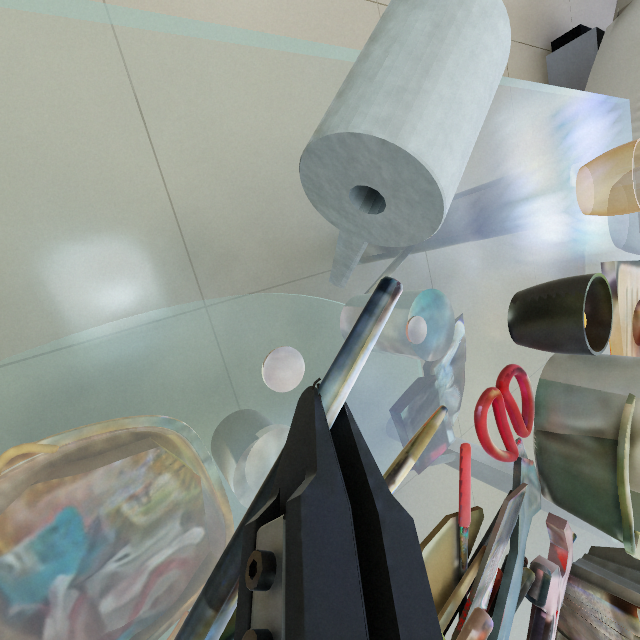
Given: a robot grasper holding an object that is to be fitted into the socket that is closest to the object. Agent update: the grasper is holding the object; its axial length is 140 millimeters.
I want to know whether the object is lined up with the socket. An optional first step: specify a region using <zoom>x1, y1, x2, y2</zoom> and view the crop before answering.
<zoom>260, 130, 500, 370</zoom>
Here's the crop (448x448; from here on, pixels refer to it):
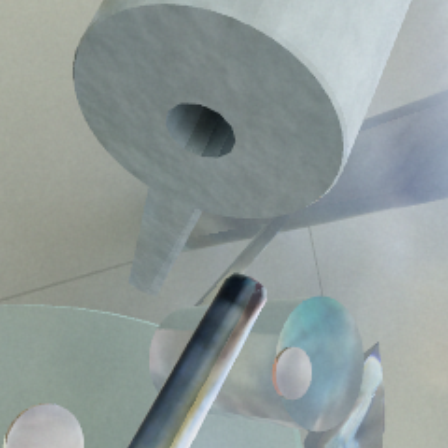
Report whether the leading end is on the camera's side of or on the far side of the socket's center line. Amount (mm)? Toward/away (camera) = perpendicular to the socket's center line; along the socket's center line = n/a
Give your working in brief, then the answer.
Leading end at [251, 278], socket at [199, 131]
Gap along the axis ≈ 17.9 mm
Pushed straight in, it lands at [291, 184]
Its miss has a component of 12.6 px away from the camera
Scale that way ≈ 4.02 px/mm
Offset = 12.6 / 4.02 = 3.1 mm
Answer: Far side, 3.1 mm
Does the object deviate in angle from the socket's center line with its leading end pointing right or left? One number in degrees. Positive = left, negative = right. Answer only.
-4
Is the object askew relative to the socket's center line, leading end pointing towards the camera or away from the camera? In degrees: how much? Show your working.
If it were straight, the object would be seen about 64° from end-on
It's seen about 80° from end-on
Its tail end leans 80 - 64 = 16° away from the camera, so its leading end points towards the camera
Answer: Towards, 16°
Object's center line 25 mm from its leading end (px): [171, 422]
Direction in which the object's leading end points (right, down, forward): [0.48, -0.88, -0.04]
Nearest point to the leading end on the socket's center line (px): [154, 225]
